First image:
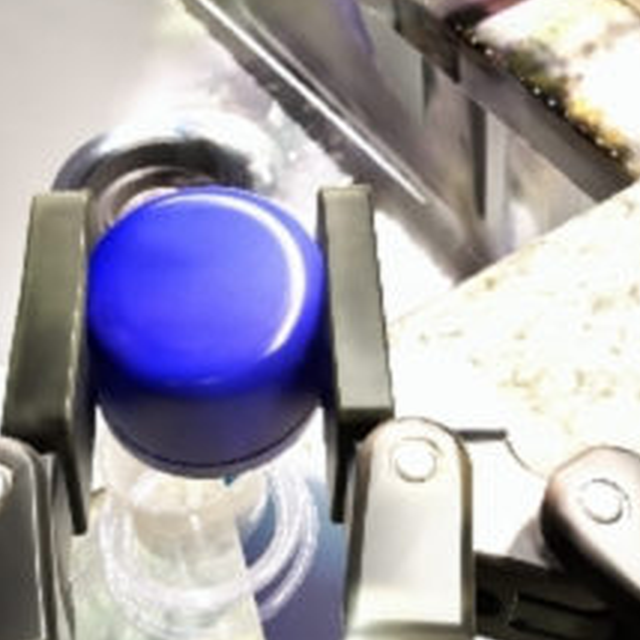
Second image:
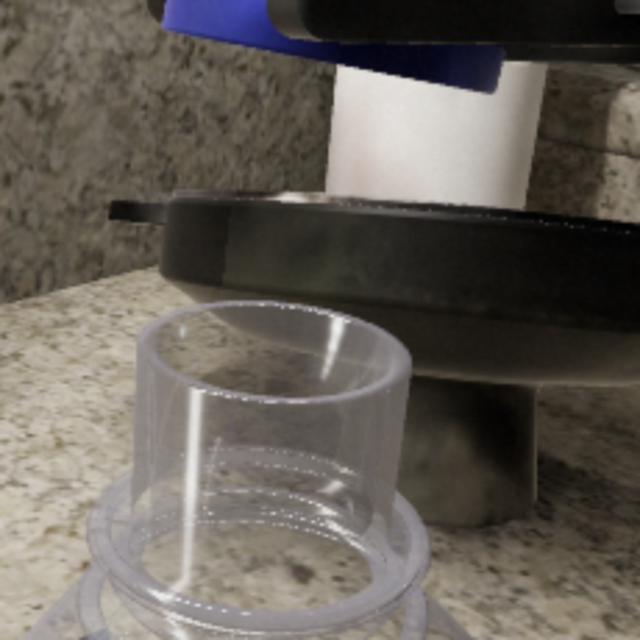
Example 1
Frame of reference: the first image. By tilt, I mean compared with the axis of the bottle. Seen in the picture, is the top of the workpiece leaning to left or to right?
right
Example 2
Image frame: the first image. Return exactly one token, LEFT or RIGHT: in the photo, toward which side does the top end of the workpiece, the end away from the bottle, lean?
RIGHT
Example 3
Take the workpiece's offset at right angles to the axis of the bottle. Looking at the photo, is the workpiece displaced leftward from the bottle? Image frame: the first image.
No
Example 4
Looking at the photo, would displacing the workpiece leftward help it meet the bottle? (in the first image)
Yes
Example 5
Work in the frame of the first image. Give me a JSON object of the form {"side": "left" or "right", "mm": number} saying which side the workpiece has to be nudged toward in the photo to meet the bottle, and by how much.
{"side": "left", "mm": 6.6}
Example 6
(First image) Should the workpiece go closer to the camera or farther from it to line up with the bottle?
Farther
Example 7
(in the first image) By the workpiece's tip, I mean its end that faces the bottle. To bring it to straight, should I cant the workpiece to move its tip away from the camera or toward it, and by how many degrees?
Tip toward the camera, 10°
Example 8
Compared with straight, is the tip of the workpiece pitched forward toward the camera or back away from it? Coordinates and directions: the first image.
The tip is pitched back away from the camera.
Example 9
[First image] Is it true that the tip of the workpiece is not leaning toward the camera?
Yes
